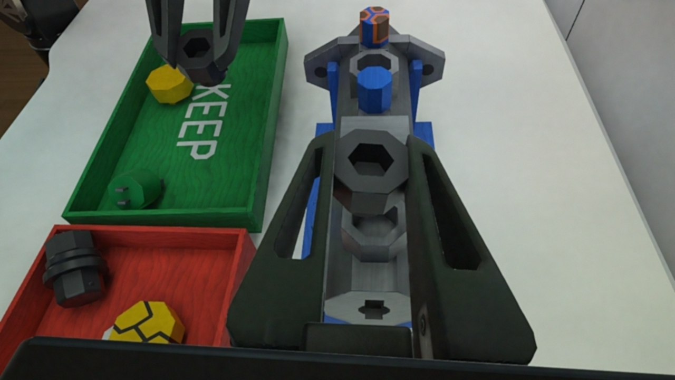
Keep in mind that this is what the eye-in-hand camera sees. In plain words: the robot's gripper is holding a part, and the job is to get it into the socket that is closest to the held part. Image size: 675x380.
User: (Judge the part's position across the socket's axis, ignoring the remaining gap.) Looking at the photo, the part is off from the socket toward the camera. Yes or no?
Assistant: Yes
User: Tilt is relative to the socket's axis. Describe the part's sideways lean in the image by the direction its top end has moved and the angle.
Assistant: Right, 6.2°
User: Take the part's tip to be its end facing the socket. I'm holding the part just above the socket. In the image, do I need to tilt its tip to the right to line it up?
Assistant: Yes
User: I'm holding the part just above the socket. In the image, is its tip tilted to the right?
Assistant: No
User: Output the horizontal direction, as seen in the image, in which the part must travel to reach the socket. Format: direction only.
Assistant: right
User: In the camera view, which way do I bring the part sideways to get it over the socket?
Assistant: To the right
